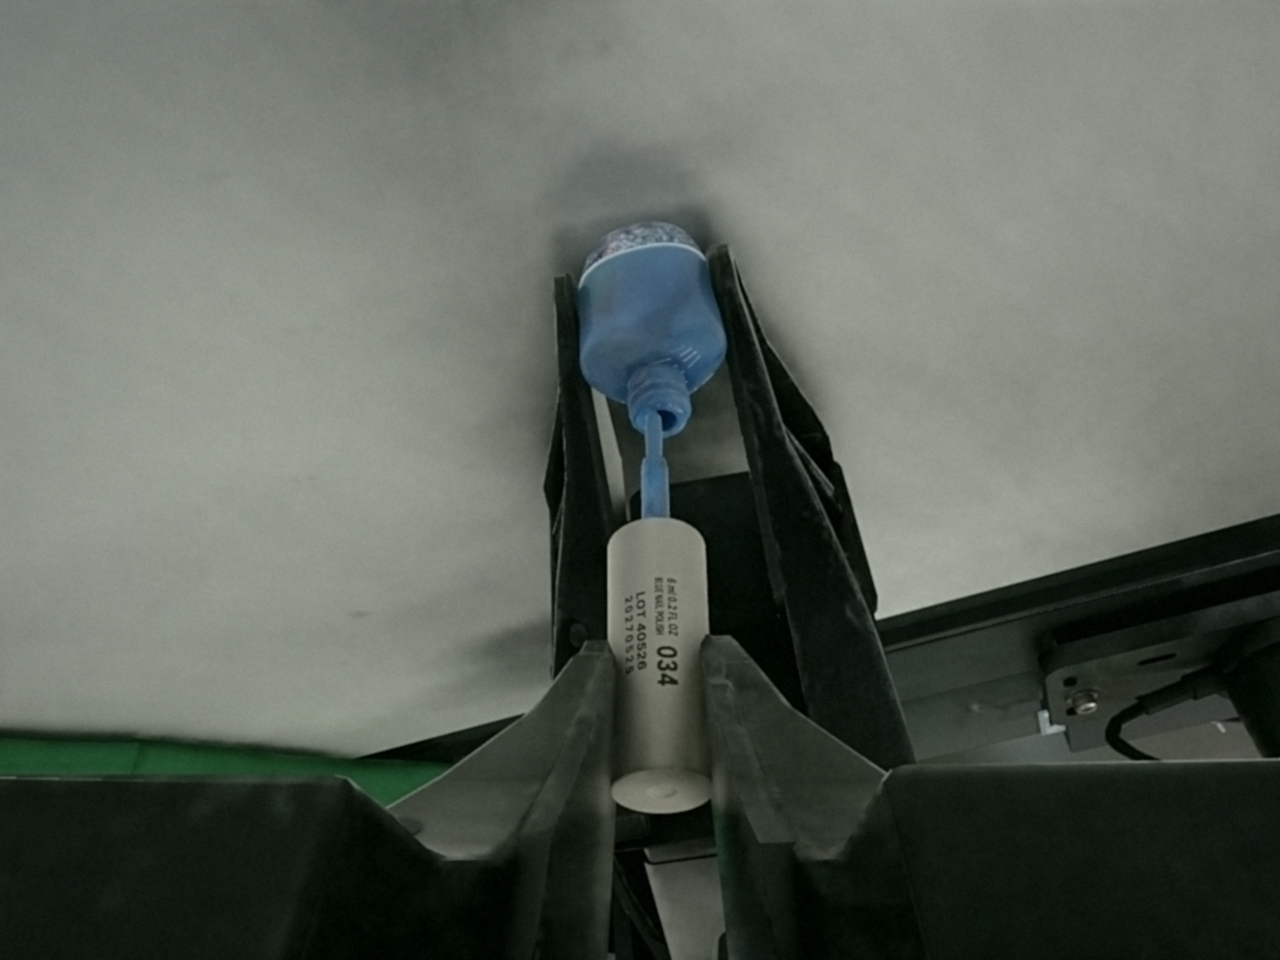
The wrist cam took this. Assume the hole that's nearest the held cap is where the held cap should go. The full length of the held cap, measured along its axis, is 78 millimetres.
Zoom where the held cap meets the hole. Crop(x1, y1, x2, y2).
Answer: crop(540, 330, 740, 530)
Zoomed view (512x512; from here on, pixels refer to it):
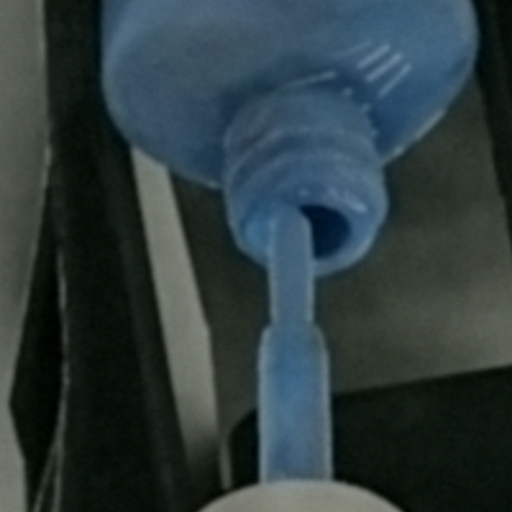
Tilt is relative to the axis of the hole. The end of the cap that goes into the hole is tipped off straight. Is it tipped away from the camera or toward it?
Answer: away
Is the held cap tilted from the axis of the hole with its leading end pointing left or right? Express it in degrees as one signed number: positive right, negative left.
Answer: 4
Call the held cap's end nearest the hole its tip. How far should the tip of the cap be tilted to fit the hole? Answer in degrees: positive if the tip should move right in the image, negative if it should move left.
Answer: -4°
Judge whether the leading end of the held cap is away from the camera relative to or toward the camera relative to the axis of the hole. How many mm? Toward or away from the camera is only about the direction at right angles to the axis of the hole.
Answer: Toward, 4 mm
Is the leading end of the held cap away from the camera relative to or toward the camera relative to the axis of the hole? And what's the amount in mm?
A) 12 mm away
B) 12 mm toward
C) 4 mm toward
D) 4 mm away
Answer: C
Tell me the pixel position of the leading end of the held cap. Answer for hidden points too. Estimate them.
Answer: (289,212)
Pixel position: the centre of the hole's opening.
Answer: (310,233)
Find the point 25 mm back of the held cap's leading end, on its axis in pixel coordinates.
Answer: (295,456)
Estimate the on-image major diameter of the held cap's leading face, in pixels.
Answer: 36 px
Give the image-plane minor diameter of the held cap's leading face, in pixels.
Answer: 26 px
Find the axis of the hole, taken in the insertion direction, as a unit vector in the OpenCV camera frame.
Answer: [-0.09, -0.78, 0.62]
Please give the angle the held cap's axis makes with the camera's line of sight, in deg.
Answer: 43 degrees
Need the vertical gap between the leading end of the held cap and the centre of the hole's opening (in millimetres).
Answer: 2 mm
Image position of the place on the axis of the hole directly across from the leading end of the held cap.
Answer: (312,247)
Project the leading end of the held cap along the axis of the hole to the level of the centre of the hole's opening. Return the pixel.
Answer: (287,198)
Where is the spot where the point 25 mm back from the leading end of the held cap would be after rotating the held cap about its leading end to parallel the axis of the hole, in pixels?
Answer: (323,471)
